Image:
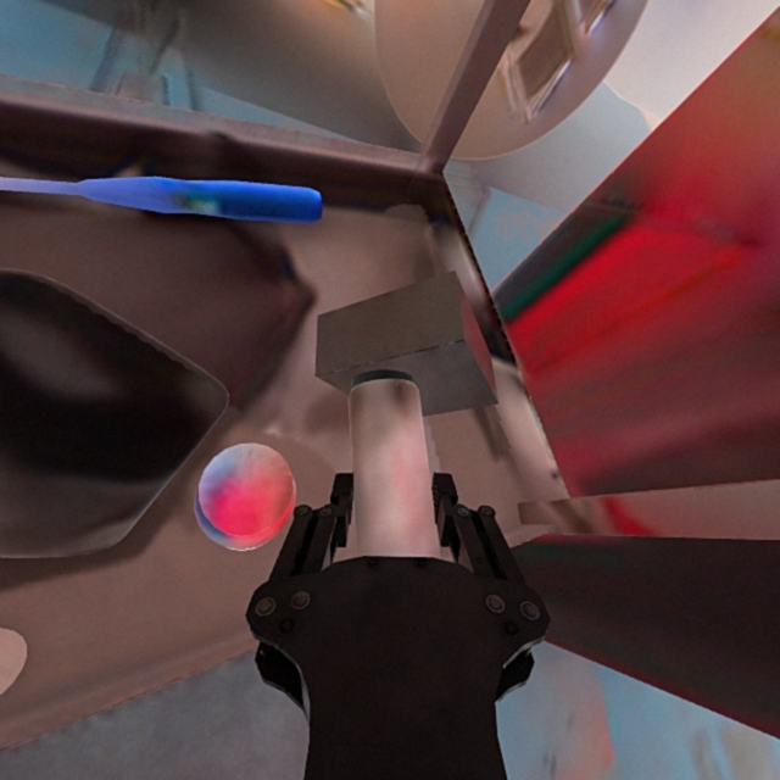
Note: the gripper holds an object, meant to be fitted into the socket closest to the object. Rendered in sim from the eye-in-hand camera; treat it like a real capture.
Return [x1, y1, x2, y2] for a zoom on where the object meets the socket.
[180, 270, 530, 620]
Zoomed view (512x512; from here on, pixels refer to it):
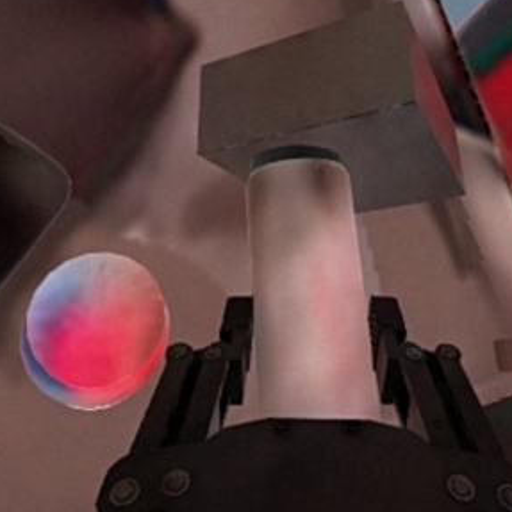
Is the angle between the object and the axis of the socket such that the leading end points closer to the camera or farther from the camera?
Closer
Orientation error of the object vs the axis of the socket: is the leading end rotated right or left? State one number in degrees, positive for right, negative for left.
-3
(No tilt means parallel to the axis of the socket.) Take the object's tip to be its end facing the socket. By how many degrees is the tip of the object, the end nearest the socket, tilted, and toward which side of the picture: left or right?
3° to the left
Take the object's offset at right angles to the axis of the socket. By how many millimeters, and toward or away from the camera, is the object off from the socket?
23 mm toward the camera.
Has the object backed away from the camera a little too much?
No
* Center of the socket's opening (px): (296, 164)
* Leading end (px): (296, 173)
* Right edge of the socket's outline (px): (344, 163)
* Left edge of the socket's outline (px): (248, 166)
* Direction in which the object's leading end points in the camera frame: [-0.10, -0.95, 0.28]
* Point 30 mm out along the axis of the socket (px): (298, 232)
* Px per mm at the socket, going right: 2.3
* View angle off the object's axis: 73°
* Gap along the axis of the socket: 13 mm
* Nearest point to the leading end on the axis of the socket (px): (297, 193)
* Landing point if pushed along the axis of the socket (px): (295, 142)
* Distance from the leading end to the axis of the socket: 23 mm
